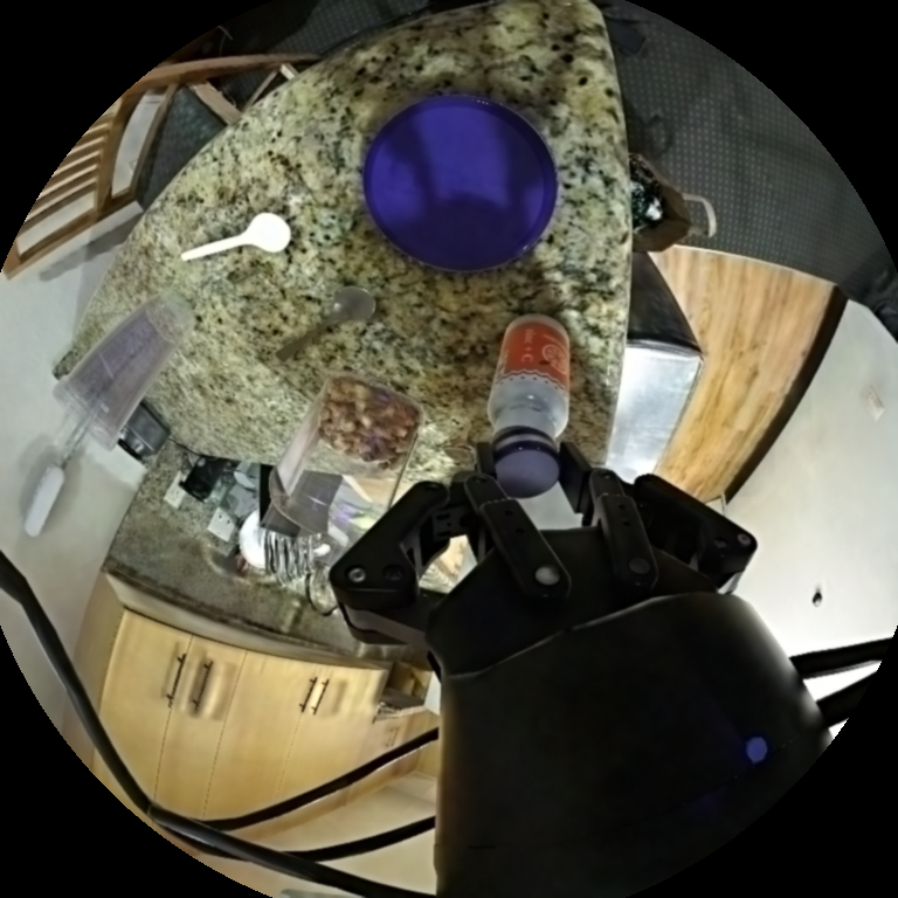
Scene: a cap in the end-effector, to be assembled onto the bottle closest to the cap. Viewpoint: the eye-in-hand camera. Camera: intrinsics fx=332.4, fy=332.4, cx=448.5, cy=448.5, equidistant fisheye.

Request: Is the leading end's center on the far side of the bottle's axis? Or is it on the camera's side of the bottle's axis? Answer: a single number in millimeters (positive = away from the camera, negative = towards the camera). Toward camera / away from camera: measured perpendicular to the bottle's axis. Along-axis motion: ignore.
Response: -2

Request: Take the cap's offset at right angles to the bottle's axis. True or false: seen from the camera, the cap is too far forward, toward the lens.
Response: True

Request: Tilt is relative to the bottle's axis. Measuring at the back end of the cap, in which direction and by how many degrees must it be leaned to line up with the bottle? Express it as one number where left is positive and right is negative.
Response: +13°

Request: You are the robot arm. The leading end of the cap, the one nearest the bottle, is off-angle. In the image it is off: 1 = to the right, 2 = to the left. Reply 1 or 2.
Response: 2

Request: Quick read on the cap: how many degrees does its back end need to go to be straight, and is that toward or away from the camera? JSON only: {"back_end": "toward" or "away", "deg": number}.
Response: {"back_end": "away", "deg": 13}

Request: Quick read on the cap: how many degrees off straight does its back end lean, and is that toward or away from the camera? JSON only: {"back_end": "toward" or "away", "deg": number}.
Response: {"back_end": "toward", "deg": 13}

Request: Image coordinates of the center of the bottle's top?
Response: [522, 446]

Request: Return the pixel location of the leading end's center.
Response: [521, 456]

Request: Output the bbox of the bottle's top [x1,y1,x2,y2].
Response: [491, 425, 554, 463]

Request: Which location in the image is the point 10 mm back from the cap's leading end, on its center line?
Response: [524, 469]

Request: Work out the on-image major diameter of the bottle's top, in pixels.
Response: 63

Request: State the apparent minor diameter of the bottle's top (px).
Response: 38

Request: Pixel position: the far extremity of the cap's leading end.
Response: [519, 481]

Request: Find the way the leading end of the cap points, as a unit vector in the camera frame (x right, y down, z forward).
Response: [0.04, -0.67, 0.74]

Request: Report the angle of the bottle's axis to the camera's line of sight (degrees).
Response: 54

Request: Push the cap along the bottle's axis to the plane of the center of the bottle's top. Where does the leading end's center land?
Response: [523, 444]

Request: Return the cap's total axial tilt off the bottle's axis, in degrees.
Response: 18

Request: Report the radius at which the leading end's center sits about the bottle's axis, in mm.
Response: 2
